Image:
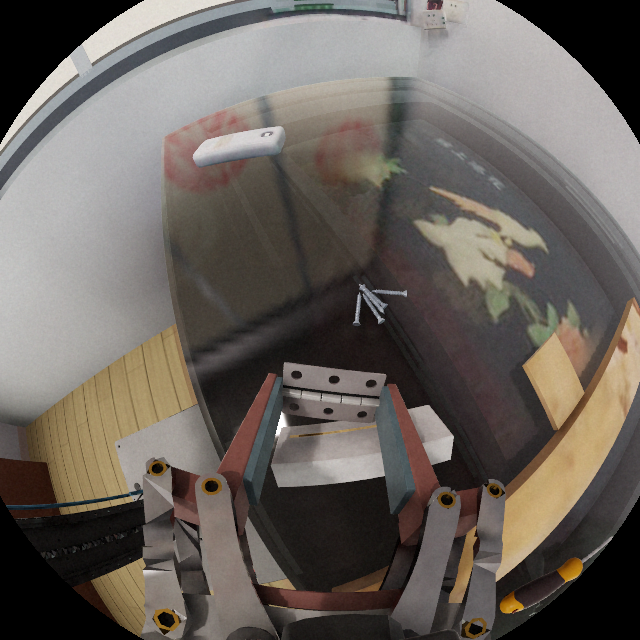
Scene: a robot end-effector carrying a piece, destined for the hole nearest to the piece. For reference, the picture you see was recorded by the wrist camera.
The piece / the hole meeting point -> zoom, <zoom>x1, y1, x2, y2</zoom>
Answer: <zoom>230, 310, 410, 490</zoom>
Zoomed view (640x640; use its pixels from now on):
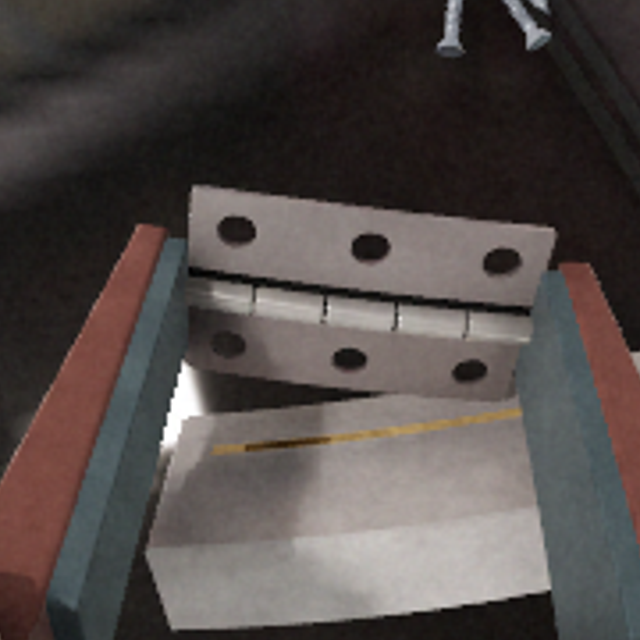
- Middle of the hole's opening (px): [403, 430]
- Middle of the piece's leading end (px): [345, 386]
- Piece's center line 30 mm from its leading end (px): [374, 229]
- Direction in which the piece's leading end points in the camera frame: [-0.11, 0.91, 0.39]
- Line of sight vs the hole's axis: 55.6 degrees
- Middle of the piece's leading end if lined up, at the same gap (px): [397, 383]

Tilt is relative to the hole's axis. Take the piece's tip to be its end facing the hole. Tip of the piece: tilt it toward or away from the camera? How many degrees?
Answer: Toward, 15.1°

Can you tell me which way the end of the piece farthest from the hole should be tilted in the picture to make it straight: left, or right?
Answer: Left

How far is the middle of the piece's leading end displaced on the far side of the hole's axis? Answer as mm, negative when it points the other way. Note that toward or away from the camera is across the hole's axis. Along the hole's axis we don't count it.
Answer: 1
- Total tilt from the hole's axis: 20.7 degrees
